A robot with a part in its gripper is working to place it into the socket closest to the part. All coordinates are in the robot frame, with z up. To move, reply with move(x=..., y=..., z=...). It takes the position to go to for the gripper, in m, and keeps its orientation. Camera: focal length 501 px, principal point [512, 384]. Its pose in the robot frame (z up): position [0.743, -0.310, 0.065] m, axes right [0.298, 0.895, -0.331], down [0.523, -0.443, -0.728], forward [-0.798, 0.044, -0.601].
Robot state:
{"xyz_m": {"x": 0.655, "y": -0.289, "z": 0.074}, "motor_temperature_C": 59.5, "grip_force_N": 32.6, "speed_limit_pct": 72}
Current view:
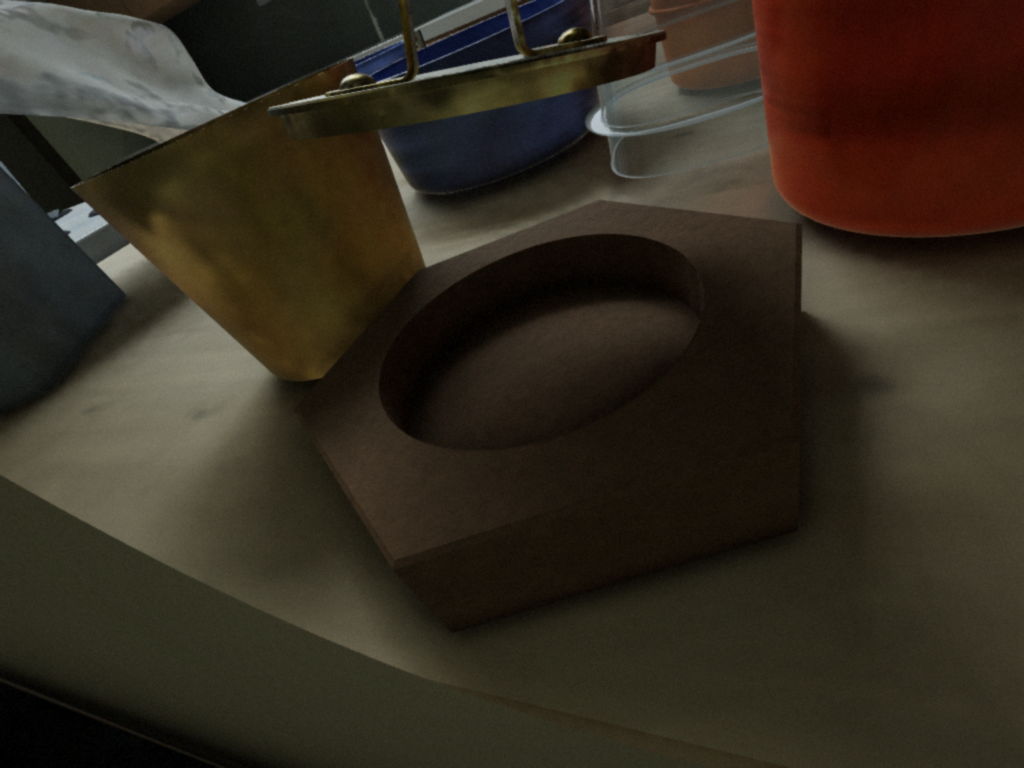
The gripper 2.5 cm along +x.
move(x=0.680, y=-0.289, z=0.074)
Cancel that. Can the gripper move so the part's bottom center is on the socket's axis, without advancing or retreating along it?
move(x=0.666, y=-0.295, z=0.074)
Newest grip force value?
32.6 N
